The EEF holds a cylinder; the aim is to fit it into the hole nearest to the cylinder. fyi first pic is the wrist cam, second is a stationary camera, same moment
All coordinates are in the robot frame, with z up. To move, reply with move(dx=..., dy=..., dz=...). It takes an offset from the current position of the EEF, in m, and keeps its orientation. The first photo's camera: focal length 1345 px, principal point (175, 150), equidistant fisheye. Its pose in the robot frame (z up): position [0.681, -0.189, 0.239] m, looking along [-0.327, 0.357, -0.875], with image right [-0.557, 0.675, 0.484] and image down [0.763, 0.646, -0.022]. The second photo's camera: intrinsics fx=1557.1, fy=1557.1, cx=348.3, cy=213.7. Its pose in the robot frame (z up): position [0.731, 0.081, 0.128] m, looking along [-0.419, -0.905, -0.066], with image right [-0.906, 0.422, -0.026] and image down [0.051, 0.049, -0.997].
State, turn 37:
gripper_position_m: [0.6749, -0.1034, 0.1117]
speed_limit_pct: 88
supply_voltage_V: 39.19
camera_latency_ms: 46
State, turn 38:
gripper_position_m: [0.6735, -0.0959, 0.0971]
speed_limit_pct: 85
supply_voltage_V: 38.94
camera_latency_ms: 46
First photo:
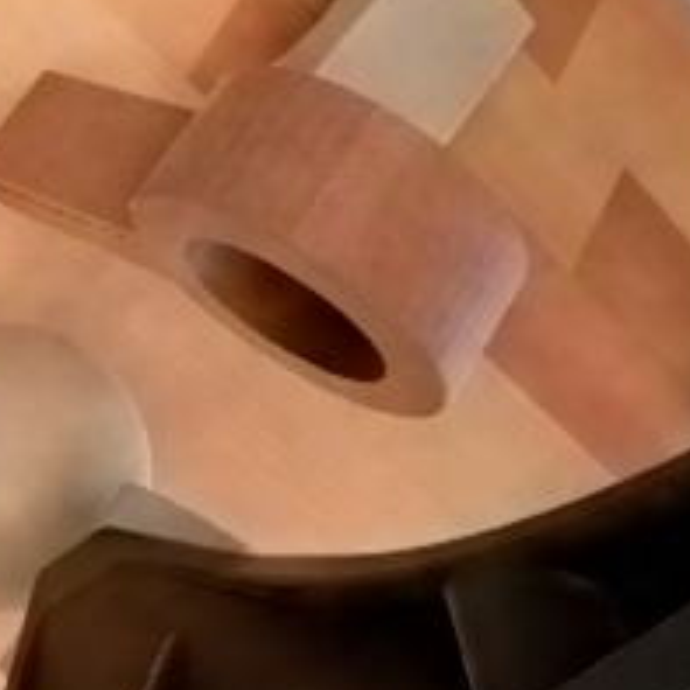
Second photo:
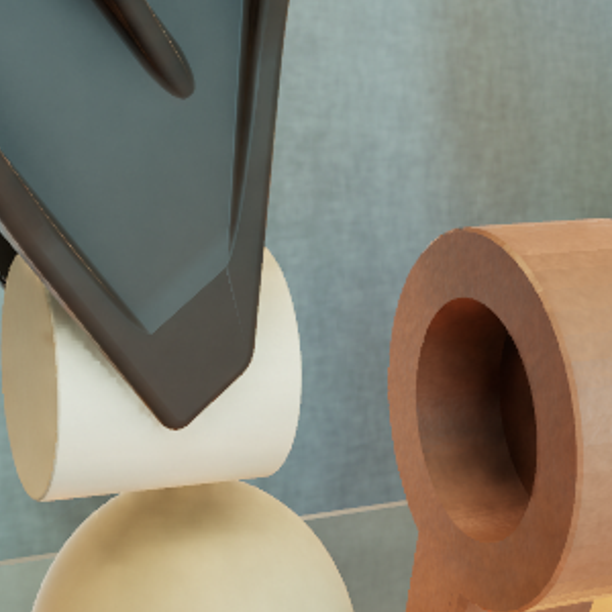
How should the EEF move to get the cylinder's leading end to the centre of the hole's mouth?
move(dx=-0.0322, dy=-0.0043, dz=-0.0119)
